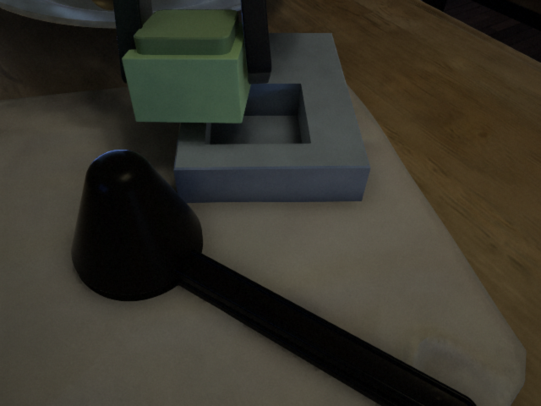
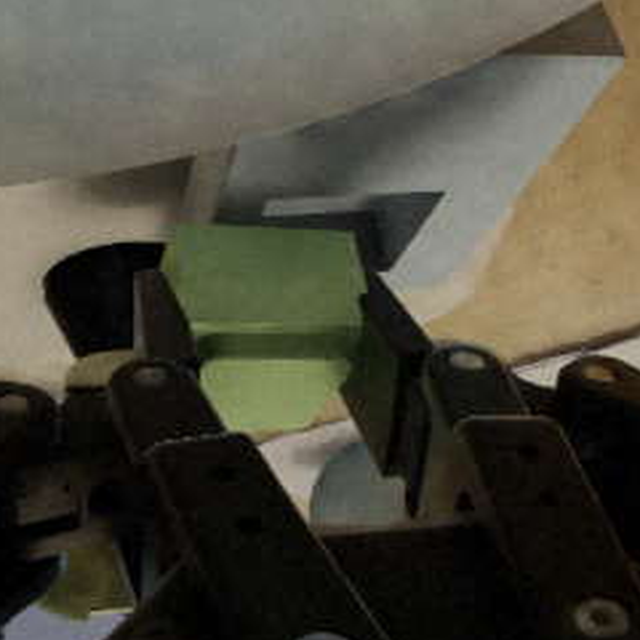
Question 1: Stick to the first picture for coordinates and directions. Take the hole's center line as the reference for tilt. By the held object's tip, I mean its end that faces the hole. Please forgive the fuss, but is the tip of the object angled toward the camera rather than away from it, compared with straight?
Yes

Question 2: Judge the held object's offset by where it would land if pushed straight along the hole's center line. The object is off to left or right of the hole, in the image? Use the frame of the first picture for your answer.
Left

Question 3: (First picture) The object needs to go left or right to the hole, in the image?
Right

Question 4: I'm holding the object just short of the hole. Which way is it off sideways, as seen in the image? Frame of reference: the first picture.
Left.

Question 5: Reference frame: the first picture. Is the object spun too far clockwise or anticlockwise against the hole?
clockwise

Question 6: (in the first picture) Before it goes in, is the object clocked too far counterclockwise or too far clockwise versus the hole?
clockwise

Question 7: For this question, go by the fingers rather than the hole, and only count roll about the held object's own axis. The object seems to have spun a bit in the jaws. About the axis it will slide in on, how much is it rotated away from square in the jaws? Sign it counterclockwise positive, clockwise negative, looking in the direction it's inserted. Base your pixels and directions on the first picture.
-8°

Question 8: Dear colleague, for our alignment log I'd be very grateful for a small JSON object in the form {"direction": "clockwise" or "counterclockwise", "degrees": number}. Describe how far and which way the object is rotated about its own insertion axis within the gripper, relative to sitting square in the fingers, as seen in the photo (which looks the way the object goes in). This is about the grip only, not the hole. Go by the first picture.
{"direction": "clockwise", "degrees": 8}

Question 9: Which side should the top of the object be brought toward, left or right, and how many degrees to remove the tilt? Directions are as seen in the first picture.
Right, 2°
